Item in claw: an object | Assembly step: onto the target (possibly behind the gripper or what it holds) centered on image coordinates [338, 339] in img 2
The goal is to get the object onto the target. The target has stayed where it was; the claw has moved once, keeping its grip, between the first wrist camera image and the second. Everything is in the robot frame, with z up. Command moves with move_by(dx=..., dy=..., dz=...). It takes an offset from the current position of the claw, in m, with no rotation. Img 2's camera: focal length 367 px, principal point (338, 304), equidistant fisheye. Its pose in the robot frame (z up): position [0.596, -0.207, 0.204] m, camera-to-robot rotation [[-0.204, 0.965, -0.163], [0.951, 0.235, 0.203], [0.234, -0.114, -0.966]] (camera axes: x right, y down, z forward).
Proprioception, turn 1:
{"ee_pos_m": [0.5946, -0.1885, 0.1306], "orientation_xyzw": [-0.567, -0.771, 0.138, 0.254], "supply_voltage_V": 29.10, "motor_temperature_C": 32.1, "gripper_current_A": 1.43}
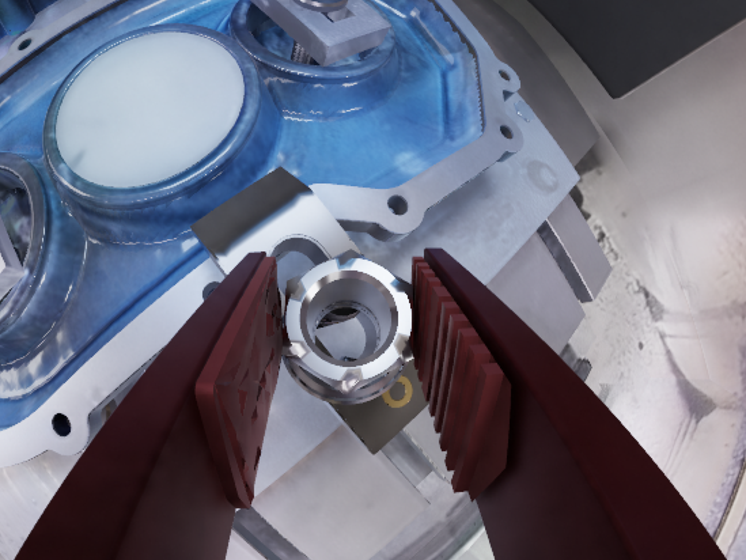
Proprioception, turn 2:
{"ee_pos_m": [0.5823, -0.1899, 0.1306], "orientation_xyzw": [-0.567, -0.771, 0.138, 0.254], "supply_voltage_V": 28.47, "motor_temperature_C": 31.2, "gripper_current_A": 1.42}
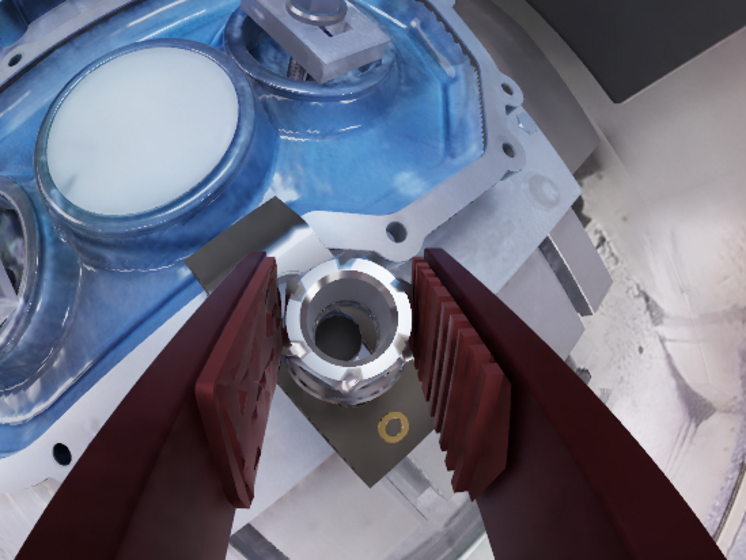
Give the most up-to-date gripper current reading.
1.42 A
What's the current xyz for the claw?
[0.5823, -0.1899, 0.1306]
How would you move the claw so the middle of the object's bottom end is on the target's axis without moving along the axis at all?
move_by(dx=0.0004, dy=-0.0005, dz=0.0000)
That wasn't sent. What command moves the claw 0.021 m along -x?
move_by(dx=-0.0210, dy=0.0000, dz=0.0000)
